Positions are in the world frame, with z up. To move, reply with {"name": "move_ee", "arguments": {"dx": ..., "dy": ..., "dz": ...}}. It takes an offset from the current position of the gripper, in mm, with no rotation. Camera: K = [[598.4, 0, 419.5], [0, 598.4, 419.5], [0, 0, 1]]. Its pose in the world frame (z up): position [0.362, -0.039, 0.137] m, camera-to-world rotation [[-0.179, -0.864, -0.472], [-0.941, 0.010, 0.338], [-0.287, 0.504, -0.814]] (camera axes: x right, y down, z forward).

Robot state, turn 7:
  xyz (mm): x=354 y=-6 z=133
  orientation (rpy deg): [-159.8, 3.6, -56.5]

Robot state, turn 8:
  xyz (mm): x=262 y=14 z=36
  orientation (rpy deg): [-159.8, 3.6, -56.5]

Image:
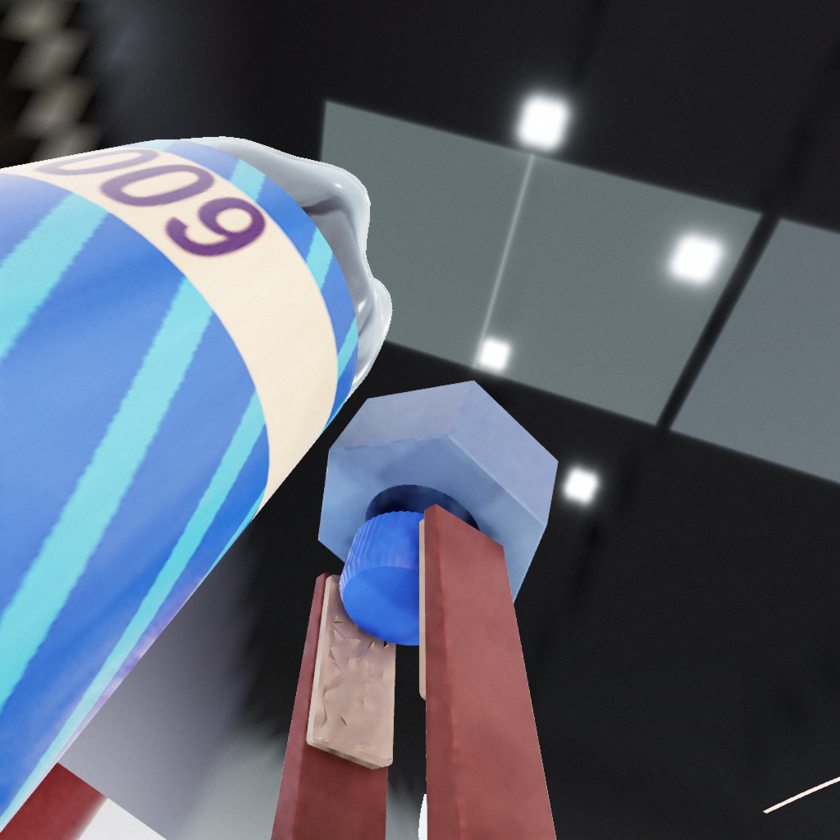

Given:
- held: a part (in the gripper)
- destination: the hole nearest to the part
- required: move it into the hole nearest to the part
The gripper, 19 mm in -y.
{"name": "move_ee", "arguments": {"dx": 0, "dy": -19, "dz": 0}}

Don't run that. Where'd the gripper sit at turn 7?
x=354 y=-6 z=133

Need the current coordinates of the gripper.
x=262 y=14 z=36
